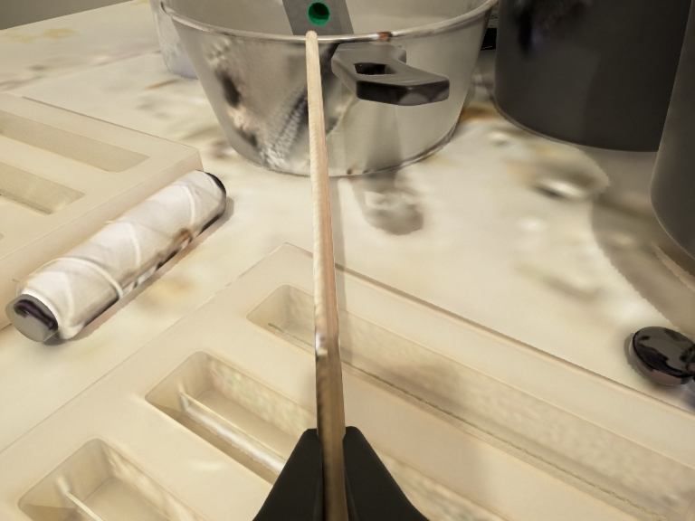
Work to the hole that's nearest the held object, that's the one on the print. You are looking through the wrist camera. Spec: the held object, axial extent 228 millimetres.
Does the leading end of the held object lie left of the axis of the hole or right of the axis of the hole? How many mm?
3.5 mm right
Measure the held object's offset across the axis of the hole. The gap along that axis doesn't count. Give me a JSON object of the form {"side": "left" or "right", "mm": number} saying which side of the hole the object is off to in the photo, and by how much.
{"side": "right", "mm": 3.5}
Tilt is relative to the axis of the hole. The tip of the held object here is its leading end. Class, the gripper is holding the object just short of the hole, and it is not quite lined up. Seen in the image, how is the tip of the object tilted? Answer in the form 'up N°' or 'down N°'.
up 4°
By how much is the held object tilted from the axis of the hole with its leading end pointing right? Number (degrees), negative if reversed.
-8
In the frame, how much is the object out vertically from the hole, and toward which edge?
5.0 mm, toward the top edge
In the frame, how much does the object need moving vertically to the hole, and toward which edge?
5.0 mm, toward the bottom edge
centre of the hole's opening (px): (318, 13)
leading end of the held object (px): (311, 36)
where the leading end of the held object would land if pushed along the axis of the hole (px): (325, 3)
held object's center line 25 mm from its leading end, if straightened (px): (303, 53)
